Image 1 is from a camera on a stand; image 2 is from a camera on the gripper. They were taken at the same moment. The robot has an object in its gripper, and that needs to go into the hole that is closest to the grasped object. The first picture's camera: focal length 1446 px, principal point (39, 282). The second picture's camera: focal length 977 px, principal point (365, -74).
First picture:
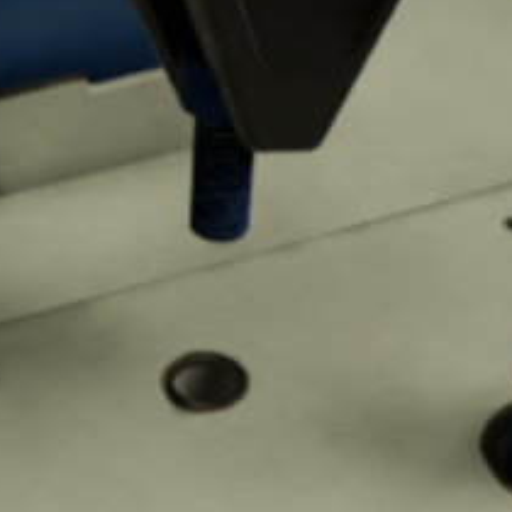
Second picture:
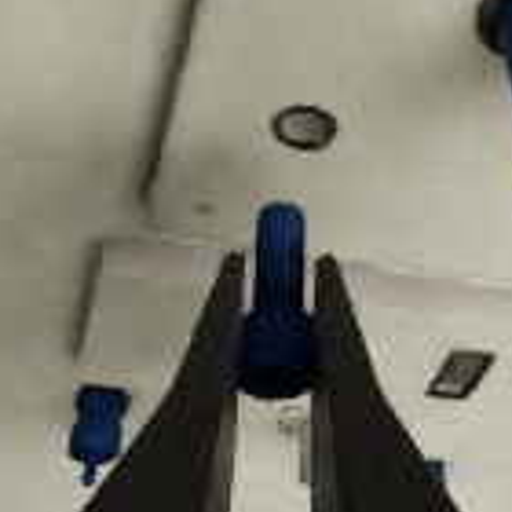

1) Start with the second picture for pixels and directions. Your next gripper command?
Tilt the object's tail end 2 degrees away from the camera, pivoting on its leading end. Shift the object 4 mm right and 5 mm away from the camera. Then guide it straight in.
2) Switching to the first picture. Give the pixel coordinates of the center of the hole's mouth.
(204, 381)
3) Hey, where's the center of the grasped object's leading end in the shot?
(218, 227)
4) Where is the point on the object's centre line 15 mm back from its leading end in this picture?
(224, 133)
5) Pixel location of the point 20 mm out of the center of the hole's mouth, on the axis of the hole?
(206, 271)
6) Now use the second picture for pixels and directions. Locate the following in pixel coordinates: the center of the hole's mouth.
(304, 128)
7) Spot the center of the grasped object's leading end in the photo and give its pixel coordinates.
(281, 217)
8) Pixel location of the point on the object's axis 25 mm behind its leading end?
(276, 359)
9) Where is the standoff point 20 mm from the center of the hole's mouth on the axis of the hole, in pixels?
(302, 219)
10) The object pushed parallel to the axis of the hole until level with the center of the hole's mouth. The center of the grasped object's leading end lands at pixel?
(286, 110)
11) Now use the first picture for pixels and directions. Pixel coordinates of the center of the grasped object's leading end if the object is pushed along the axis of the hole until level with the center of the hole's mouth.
(216, 355)
